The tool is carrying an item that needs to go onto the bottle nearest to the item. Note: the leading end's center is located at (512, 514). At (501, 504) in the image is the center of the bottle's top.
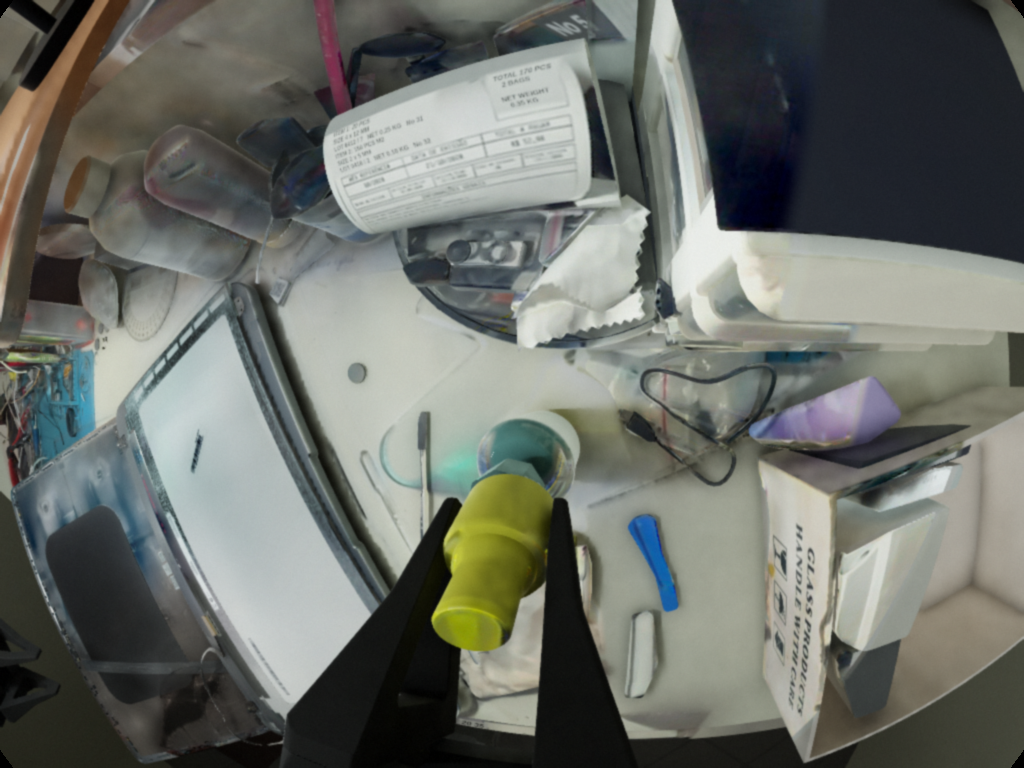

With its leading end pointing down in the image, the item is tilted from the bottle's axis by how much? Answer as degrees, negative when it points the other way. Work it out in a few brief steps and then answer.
Leading end at (512, 514)
30 mm back along its center line: (489, 577)
If it were straight, that would be at (488, 550)
The difference has a component of 28.8 px down in the image
At about 3.72 px/mm, that's 28.8 / 3.72 = 7.7 mm
Its back end leans asin(7.7 / 30) = 15° that way, so its leading end points up in the image
Final answer: -15
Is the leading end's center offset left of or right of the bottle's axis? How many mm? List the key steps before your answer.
Leading end at (512, 514), bottle at (501, 504)
Gap along the axis ≈ 10.2 mm
Pushed straight on, it lands at (518, 505)
Its miss has a component of 17.0 px right
Scale that way ≈ 3.03 px/mm
Offset = 17.0 / 3.03 = 5.6 mm
Final answer: Right, 5.6 mm
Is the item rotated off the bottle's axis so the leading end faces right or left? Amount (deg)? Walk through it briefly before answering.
Leading end at (512, 514)
30 mm back along its center line: (489, 577)
If it were straight, that would be at (488, 550)
The difference has a component of 0.6 px left
At about 4.09 px/mm, that's 0.6 / 4.09 = 0.1 mm
Its back end leans asin(0.1 / 30) = 0° that way
Final answer: 0°
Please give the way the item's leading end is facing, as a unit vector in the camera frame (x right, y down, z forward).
[0.18, -0.26, 0.95]
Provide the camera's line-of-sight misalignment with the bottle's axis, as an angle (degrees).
20°
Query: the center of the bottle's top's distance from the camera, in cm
14.3 cm
